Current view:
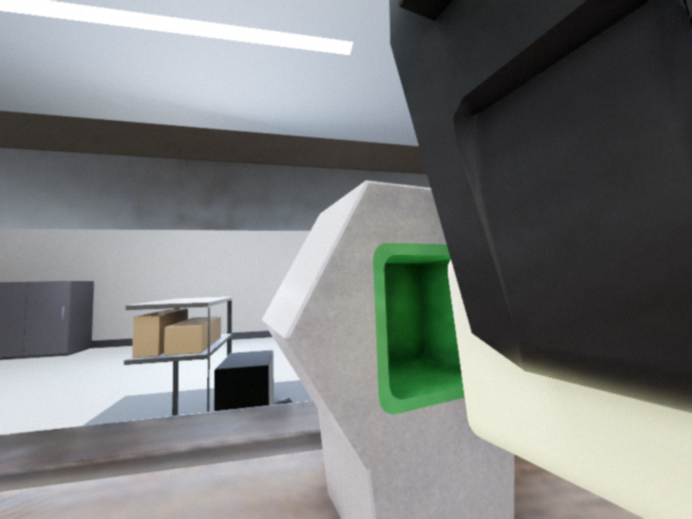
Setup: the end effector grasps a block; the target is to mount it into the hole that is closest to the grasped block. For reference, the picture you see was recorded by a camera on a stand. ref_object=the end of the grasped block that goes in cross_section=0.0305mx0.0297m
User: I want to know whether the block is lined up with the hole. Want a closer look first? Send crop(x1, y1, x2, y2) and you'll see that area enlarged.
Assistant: crop(320, 190, 640, 510)
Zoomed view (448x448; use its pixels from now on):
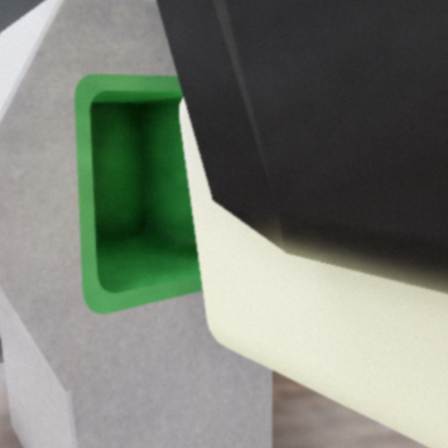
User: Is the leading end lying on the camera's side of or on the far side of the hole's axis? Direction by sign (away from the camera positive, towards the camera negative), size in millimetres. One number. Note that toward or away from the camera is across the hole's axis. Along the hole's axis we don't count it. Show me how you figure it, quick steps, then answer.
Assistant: Leading end at [271, 199], hole at [172, 183]
Gap along the axis ≈ 21.6 mm
Pushed straight in, it lands at [163, 182]
Its miss has a component of 9.4 px towards the camera
Scale that way ≈ 4.36 px/mm
Offset = 9.4 / 4.36 = 2.2 mm
Answer: -2.2
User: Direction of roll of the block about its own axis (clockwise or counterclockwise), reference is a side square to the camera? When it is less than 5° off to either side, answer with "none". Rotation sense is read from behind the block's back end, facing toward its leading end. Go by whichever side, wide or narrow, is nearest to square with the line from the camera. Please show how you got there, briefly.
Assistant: Across its leading end, its midline runs from [253, 89] to [290, 318]
Square to the camera, that would run from [267, 90] to [276, 321]
So it's rolled about 10° counterclockwise
Answer: Counterclockwise
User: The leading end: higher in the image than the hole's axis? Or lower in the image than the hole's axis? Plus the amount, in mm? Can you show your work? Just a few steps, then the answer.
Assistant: Leading end at [271, 199], hole at [172, 183]
Gap along the axis ≈ 21.6 mm
Pushed straight in, it lands at [163, 182]
Its miss has a component of 0.0 px up in the image
Scale that way ≈ 5.53 px/mm
Offset = 0.0 / 5.53 = 0.0 mm
Answer: 0.0 mm
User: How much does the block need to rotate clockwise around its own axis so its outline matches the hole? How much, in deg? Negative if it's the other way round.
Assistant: +1
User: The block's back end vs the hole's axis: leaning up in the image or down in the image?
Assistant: Up
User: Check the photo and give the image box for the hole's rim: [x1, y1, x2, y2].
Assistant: [89, 90, 244, 297]
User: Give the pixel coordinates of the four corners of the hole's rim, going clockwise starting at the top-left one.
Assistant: [89, 90], [232, 91], [244, 264], [98, 297]
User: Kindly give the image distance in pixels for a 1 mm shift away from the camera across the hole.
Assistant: 4.3
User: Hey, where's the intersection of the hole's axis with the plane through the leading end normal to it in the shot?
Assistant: [282, 201]
